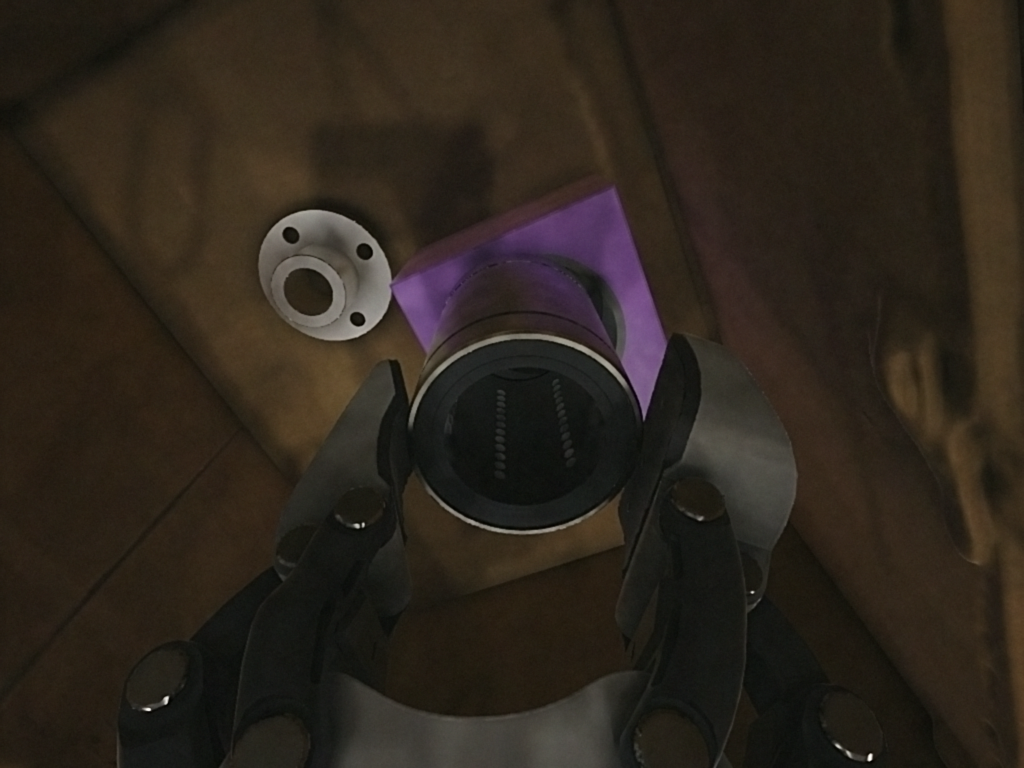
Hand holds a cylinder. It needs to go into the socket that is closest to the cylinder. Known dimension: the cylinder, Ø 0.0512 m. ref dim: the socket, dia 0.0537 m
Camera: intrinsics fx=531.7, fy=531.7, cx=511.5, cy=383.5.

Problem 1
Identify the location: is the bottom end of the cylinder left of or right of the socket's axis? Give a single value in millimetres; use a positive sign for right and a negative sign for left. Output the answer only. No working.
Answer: -6
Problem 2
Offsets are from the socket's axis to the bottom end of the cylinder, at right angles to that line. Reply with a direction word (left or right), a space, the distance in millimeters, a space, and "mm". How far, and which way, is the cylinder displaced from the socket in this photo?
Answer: left 6 mm
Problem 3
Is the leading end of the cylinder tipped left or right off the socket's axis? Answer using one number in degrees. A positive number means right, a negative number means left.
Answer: -1
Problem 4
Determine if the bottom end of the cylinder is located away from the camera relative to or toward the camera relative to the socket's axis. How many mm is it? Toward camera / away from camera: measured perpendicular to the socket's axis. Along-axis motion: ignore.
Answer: Toward, 6 mm
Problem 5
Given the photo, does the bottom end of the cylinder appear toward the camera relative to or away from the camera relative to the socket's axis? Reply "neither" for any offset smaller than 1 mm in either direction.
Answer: Toward
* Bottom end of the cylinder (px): (518, 330)
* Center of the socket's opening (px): (538, 341)
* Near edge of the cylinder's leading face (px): (512, 252)
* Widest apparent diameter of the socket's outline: 158 px
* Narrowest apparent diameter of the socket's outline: 147 px
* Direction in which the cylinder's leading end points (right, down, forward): [-0.01, -0.44, 0.90]
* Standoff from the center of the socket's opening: 2 mm
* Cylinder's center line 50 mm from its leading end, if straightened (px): (519, 399)
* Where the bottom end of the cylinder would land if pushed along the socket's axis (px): (518, 327)
